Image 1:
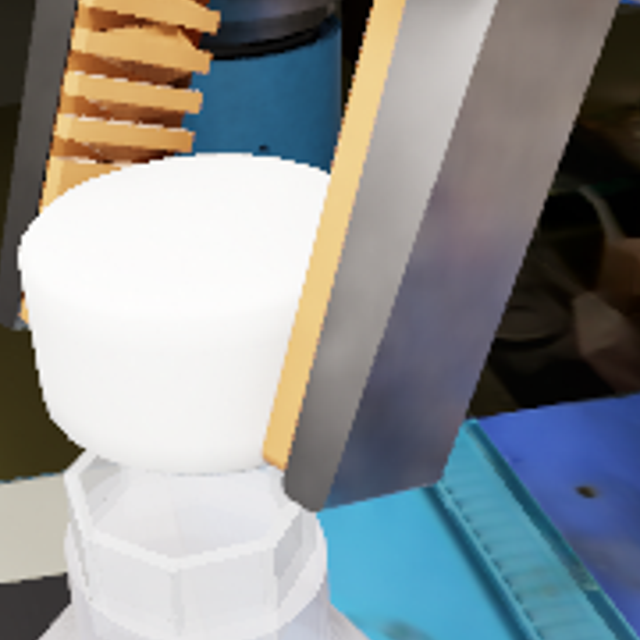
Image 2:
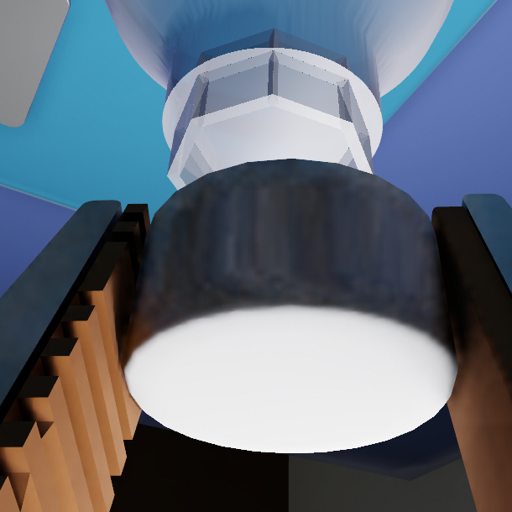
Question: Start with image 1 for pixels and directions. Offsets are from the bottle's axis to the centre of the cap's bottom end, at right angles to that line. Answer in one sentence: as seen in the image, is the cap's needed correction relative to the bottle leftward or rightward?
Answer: Its needed correction is leftward.
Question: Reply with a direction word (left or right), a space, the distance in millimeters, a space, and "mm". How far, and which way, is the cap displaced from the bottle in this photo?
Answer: right 2.7 mm
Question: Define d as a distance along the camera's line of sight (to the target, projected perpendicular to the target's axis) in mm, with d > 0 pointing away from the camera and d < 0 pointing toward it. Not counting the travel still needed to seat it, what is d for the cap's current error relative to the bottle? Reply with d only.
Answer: -0.8
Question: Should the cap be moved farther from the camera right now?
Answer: Yes
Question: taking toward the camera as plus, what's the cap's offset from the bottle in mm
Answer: +0.8 mm
